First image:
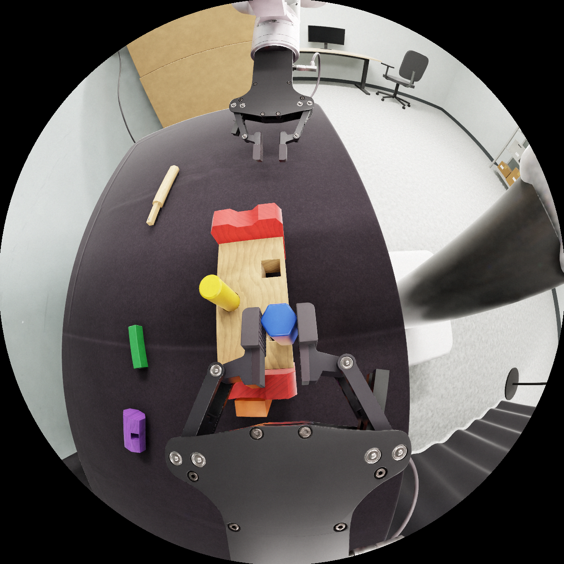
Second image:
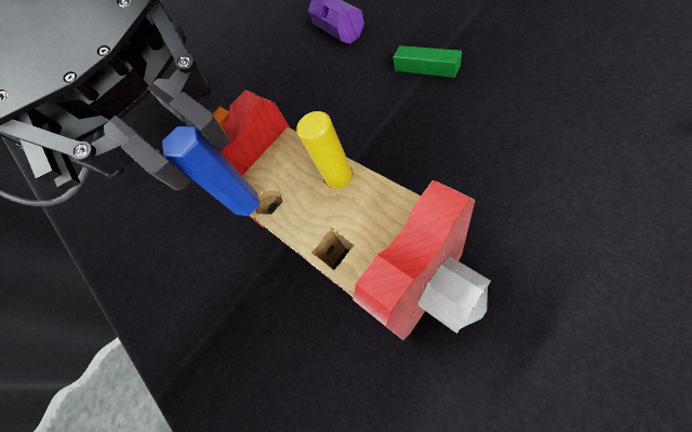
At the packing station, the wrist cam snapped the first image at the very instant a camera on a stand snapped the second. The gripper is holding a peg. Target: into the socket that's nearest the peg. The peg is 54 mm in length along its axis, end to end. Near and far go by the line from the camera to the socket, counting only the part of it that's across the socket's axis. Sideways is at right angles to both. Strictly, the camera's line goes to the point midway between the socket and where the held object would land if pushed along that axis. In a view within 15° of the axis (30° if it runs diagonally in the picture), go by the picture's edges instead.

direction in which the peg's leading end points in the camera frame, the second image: [0.18, 0.41, 0.89]
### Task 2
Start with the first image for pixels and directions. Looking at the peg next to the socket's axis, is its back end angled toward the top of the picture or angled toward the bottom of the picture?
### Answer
up
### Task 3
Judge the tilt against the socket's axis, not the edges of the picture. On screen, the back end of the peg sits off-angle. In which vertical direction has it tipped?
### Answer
Up
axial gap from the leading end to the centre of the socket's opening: 7 mm
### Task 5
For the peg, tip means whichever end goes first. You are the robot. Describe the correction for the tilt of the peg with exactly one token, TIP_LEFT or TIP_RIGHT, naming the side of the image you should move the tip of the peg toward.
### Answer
TIP_LEFT
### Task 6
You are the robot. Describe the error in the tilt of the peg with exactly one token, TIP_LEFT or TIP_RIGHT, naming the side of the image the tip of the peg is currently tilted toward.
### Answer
TIP_RIGHT
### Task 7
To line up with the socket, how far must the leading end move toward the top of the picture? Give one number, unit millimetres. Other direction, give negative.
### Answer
4
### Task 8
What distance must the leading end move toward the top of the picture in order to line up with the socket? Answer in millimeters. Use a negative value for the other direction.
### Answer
4
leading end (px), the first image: (286, 334)
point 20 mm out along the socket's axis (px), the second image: (248, 183)
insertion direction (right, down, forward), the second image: [0.26, 0.43, 0.86]
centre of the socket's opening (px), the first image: (274, 330)
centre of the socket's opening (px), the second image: (267, 201)
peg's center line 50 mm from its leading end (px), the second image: (185, 146)
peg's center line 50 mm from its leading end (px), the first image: (279, 321)
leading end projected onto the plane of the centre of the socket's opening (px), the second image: (253, 209)
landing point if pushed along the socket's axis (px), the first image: (286, 335)
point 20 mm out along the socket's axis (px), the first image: (272, 328)
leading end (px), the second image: (246, 203)
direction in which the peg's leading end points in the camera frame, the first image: [0.08, 0.39, 0.92]
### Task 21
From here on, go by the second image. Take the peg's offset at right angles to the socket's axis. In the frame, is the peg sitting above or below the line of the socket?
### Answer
Below
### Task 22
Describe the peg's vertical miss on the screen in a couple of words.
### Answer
Too far down
